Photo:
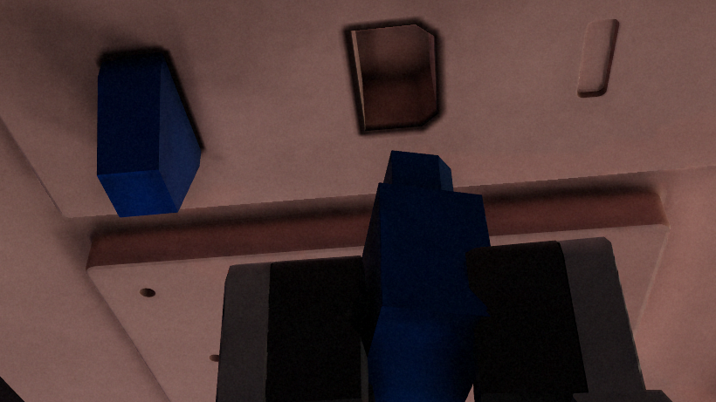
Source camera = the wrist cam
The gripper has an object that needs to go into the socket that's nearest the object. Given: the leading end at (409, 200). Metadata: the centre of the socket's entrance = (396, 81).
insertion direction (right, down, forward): [0.03, -0.78, 0.62]
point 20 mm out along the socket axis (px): (404, 184)
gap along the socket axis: 22.9 mm
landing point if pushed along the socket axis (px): (399, 80)
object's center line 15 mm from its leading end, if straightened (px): (417, 299)
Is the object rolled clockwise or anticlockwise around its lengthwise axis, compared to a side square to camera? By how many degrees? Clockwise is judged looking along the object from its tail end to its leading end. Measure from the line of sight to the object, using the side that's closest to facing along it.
clockwise, 14°
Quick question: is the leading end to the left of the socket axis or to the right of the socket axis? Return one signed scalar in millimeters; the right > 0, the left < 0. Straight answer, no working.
0.4
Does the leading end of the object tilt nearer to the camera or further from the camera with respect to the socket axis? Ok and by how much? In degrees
further, 5°
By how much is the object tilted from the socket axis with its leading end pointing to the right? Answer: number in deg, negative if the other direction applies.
1
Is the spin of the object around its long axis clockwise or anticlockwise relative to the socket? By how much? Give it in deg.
clockwise, 15°
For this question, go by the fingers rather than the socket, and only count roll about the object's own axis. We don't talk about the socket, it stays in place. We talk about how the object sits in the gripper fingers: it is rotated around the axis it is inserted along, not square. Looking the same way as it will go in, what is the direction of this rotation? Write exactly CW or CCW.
CW
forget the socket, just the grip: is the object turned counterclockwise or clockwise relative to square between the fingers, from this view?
clockwise
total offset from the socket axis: 0.4 mm
